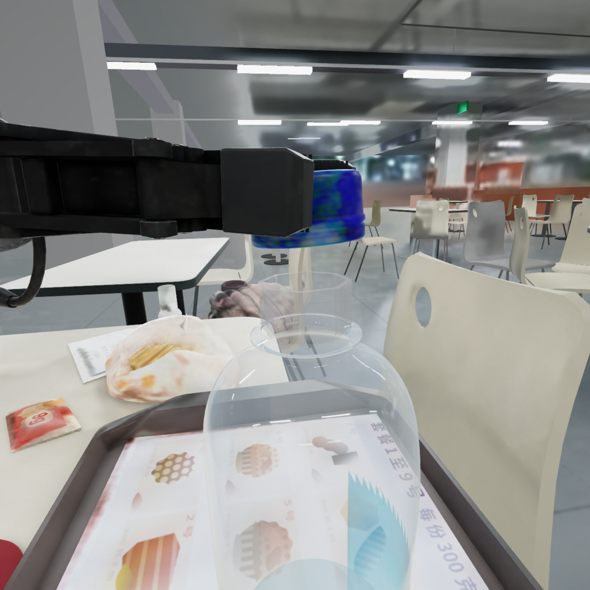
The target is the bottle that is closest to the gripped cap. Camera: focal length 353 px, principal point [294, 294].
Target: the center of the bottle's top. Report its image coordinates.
[304, 280]
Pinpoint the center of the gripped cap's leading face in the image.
[308, 240]
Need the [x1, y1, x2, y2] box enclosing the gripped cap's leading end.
[252, 232, 365, 249]
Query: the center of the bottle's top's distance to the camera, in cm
9.9 cm
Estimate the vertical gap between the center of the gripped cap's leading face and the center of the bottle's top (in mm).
11.0
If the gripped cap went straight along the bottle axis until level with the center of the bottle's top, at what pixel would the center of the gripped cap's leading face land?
[309, 278]
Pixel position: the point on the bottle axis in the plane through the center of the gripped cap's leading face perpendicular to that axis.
[303, 241]
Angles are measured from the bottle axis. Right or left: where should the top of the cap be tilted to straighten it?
right
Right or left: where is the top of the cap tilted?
left
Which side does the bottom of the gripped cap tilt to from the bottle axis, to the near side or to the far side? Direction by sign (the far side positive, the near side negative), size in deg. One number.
0
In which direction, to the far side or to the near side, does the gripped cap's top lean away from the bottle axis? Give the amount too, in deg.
0°
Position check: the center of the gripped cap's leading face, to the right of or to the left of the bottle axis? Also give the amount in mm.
1.3 mm right
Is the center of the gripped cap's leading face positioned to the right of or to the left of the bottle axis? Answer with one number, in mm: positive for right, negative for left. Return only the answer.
1.3
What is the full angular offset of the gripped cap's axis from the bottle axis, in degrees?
3
